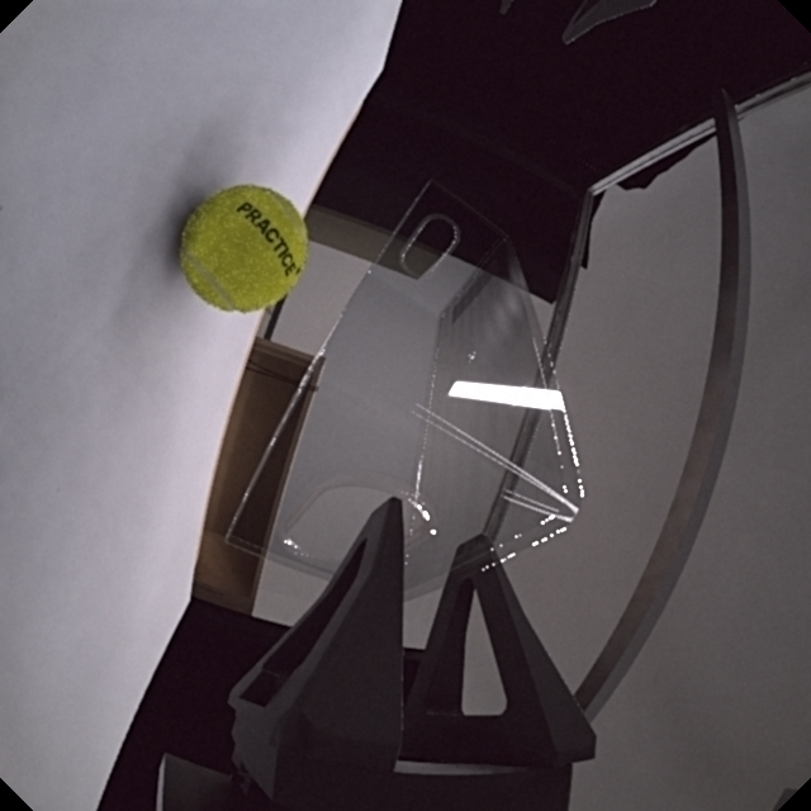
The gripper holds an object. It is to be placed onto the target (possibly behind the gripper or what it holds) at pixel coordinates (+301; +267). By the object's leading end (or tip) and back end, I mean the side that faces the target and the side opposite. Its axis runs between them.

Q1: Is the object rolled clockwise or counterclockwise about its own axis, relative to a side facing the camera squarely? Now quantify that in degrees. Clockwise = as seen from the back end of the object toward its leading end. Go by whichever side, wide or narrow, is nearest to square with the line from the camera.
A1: counterclockwise, 28°

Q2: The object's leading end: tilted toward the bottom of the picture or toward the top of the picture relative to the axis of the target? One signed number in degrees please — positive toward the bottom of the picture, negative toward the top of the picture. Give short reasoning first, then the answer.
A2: Leading end at [358, 287]
50 mm back along its center line: [440, 337]
If it were straight, that would be at [448, 321]
The difference has a component of 17.3 px toward the bottom of the picture
At about 1.88 px/mm, that's 17.3 / 1.88 = 9.2 mm
Its back end leans asin(9.2 / 50) = 11° that way, so its leading end points toward the top of the picture
Answer: -11

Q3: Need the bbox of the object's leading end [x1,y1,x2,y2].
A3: [221, 177, 431, 547]

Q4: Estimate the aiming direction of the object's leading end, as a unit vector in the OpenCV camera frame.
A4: [-0.84, -0.48, -0.26]

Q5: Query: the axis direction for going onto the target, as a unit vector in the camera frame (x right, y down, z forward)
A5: [-0.92, -0.31, -0.22]

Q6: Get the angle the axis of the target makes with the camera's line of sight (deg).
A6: 81°

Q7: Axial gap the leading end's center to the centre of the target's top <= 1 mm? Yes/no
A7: no

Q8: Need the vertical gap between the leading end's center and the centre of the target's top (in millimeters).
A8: 30.9 mm

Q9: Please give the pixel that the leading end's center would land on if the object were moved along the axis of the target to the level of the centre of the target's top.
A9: [302, 267]
